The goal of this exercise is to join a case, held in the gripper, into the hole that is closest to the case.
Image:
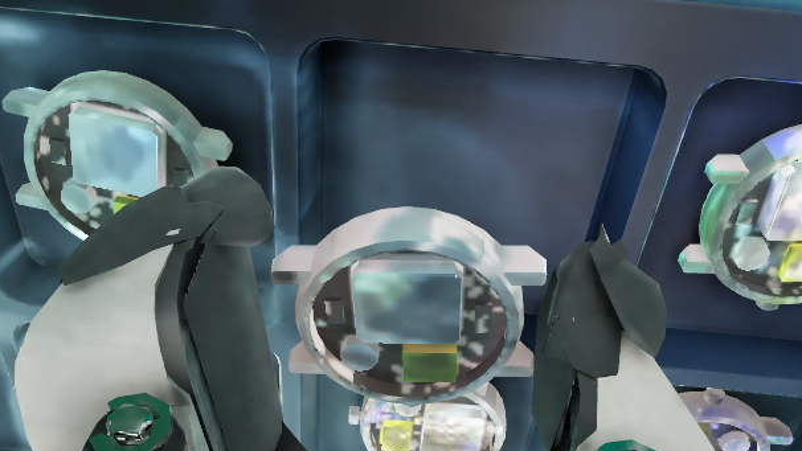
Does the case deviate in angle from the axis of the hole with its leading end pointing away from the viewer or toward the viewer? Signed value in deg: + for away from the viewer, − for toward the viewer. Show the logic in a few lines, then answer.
If it were straight, the case would be seen about 36° from end-on
It's seen about 40° from end-on
Its rear end leans 40 - 36 = 4° away from the viewer, so its leading end points toward the viewer
Answer: -4
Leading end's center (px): [410, 292]
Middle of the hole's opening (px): [459, 221]
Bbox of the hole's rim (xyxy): [298, 36, 674, 359]
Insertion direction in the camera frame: [0.07, -0.68, 0.73]
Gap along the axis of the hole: 23.6 mm
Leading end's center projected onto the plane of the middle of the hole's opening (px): [415, 220]
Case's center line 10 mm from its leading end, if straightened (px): [407, 329]
